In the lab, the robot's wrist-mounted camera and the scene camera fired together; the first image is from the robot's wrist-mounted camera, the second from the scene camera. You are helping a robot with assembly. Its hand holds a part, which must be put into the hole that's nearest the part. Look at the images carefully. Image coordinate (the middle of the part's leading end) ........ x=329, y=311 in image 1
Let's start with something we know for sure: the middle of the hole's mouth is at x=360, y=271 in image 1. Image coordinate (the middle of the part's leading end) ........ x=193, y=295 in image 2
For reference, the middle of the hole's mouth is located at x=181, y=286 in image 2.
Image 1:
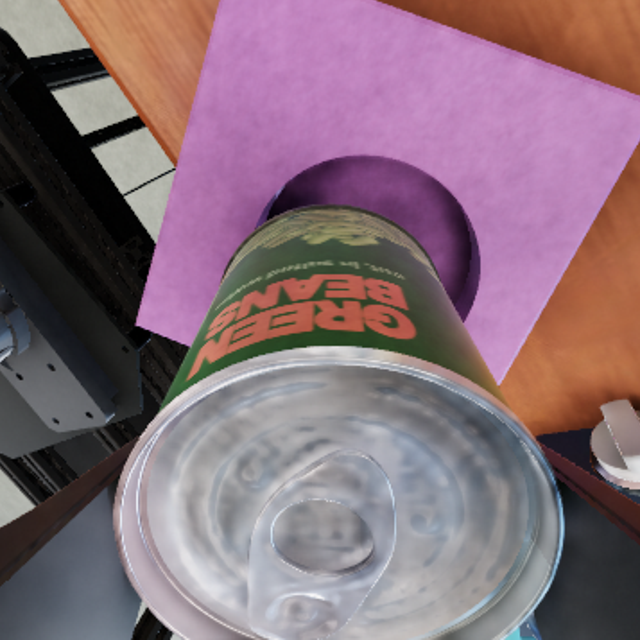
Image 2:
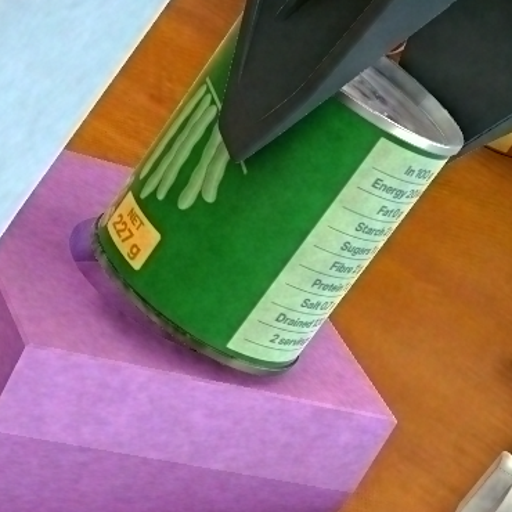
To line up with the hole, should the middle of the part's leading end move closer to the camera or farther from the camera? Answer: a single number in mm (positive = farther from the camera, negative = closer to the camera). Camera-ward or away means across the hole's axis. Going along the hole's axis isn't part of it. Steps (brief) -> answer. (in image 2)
Image 2: leading end at x=193, y=295, hole at x=181, y=286
Image 1: leading end at x=329, y=311, hole at x=360, y=271
Let g be the gap along the axis, d the offset away from image 2's camera, and s the offset to the right in image 2
s ≈ 4.0 mm
In image 2 it looks -0.4 mm out along the axis: 0.91 g + 0.41 d = -0.4
In image 1 it looks 13.6 mm out along the axis: 0.32 g - 0.64 d + 0.7 s = 13.6
Solving: g = 5.8 mm, d = -14.0 mm
Final answer: +14.0

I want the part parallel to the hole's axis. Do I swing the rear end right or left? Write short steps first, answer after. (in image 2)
Leading end at x=193, y=295
50 mm back along its center line: x=295, y=154
If it were straight, that would be at x=275, y=145
The difference has a component of 22.3 px right
At about 3.72 px/mm, that's 22.3 / 3.72 = 6.0 mm
Its rear end leans asin(6.0 / 50) = 7° that way, so its leading end points left
Final answer: Left

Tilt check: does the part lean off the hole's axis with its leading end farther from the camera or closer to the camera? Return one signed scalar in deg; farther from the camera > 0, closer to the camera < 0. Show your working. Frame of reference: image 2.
If it were straight, the part would be seen about 66° from end-on
It's seen about 69° from end-on
Its rear end leans 69 - 66 = 3° farther from the camera, so its leading end points closer to the camera
Final answer: -3

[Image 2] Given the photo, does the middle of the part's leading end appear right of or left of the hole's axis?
Right

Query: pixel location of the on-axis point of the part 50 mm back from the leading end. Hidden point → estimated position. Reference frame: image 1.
x=332, y=420

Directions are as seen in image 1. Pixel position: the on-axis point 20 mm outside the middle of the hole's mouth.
x=357, y=295

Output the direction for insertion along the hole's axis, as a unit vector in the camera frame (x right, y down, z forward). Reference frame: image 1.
[0.15, -0.28, 0.95]

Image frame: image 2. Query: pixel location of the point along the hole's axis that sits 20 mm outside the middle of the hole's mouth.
x=212, y=230

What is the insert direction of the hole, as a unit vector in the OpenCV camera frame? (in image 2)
[-0.44, 0.79, 0.41]

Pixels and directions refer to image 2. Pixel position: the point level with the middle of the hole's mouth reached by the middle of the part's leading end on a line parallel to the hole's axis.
x=184, y=311

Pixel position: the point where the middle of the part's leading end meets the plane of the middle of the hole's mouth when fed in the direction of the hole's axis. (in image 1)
x=331, y=304
